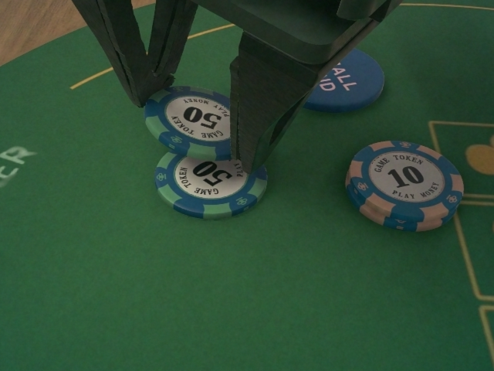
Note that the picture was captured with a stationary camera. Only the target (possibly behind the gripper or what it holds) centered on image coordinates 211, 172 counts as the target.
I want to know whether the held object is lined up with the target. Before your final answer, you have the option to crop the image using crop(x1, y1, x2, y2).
crop(100, 60, 310, 270)
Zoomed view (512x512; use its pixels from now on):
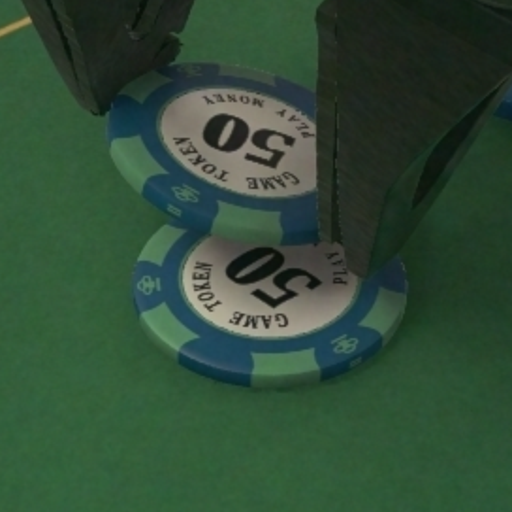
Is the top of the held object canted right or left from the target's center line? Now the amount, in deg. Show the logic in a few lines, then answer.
Bottom at (242, 158)
10 mm back along its center line: (259, 101)
If it were straight, that would be at (242, 101)
The difference has a component of 17.1 px right
At about 7.16 px/mm, that's 17.1 / 7.16 = 2.4 mm
Its top leans asin(2.4 / 10) = 14° that way, so its bottom points left
Answer: right, 14°
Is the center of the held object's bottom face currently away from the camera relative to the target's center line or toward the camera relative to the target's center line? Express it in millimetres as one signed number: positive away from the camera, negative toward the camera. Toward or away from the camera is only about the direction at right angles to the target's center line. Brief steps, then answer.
Bottom at (242, 158), target at (269, 275)
Gap along the axis ≈ 12.8 mm
Pushed straight on, it lands at (243, 226)
Its miss has a component of 49.1 px away from the camera
Scale that way ≈ 4.51 px/mm
Offset = 49.1 / 4.51 = 10.9 mm
Answer: +10.9
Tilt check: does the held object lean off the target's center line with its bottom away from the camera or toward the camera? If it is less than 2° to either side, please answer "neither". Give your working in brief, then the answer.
If it were straight, the held object would be seen about 52° from end-on
It's seen about 55° from end-on
Its top leans 55 - 52 = 3° away from the camera, so its bottom points toward the camera
Answer: toward
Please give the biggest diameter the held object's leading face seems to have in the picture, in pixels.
278 px
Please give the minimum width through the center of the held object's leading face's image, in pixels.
159 px
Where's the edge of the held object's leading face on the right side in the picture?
(375, 185)
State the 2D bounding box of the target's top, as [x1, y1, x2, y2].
[131, 188, 406, 374]
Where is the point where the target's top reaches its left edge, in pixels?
(130, 276)
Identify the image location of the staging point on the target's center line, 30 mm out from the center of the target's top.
(270, 106)
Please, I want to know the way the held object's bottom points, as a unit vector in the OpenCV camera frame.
[-0.27, 0.74, 0.62]
